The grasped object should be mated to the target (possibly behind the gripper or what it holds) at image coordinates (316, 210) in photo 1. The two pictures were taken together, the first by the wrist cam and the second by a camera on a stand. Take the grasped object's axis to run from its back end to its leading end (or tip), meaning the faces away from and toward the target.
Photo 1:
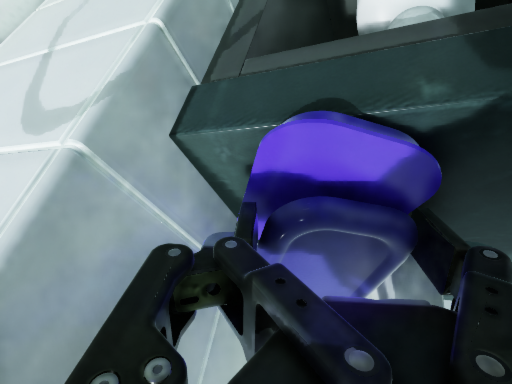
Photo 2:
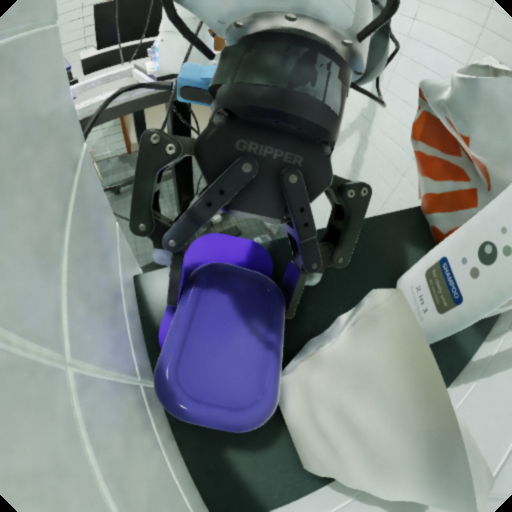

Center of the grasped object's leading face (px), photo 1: (316, 270)
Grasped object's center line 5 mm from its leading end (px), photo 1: (316, 278)
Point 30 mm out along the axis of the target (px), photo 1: (308, 271)
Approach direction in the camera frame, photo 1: [0.21, -0.84, 0.51]
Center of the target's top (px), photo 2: (219, 297)
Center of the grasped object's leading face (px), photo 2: (227, 336)
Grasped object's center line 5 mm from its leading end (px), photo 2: (229, 333)
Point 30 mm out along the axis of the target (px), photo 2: (219, 278)
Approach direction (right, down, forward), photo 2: [-0.14, 0.53, 0.84]
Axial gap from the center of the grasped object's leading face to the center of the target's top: 17.4 mm
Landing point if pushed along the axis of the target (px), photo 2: (227, 342)
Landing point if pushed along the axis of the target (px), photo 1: (319, 240)
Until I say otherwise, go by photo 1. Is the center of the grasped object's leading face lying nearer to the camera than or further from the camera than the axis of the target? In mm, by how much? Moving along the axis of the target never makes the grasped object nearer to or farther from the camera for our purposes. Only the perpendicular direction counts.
33.1 mm further
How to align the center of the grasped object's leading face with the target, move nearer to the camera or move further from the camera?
Nearer
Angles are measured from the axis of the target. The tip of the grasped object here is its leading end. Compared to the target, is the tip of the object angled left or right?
Left.
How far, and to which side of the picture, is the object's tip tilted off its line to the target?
10.4° to the left
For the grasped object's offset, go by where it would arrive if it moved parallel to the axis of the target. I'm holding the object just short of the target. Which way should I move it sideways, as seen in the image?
Left.
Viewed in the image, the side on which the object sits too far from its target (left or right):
Right
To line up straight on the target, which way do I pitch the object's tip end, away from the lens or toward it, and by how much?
Toward the lens, 11.6°
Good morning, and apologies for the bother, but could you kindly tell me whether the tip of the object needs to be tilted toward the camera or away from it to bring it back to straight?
Toward
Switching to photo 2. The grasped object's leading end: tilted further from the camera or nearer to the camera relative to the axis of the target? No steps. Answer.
Nearer
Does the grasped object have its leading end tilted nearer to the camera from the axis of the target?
Yes
